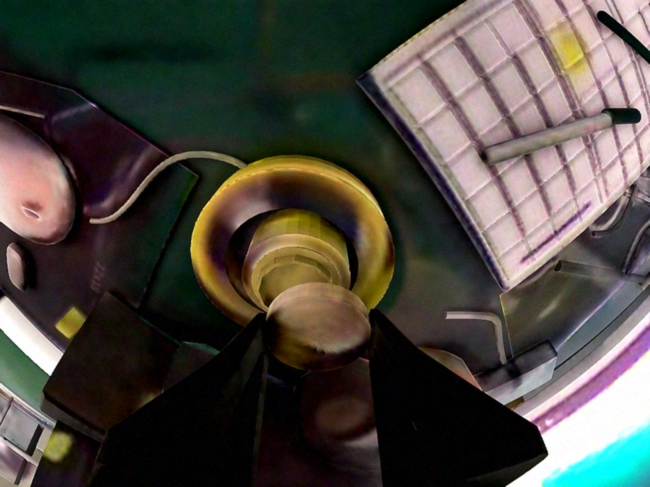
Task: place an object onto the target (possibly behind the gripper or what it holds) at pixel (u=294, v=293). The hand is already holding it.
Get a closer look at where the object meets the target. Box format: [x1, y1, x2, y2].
[220, 200, 410, 390]
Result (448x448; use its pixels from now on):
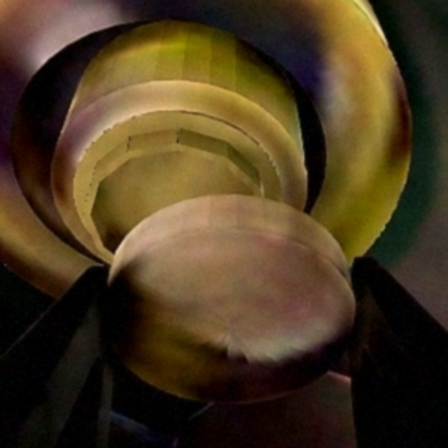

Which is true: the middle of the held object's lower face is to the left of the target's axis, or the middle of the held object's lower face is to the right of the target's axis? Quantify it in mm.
right, 10 mm

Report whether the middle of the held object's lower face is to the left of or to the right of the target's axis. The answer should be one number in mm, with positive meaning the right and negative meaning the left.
10

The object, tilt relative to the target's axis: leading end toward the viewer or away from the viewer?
away
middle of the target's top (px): (175, 220)
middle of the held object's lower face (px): (229, 291)
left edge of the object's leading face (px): (109, 284)
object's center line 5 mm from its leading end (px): (229, 312)
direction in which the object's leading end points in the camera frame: [-0.02, -0.47, 0.88]
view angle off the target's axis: 41 degrees

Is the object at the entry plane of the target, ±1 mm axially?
no
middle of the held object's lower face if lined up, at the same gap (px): (169, 288)
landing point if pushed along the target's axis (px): (229, 222)
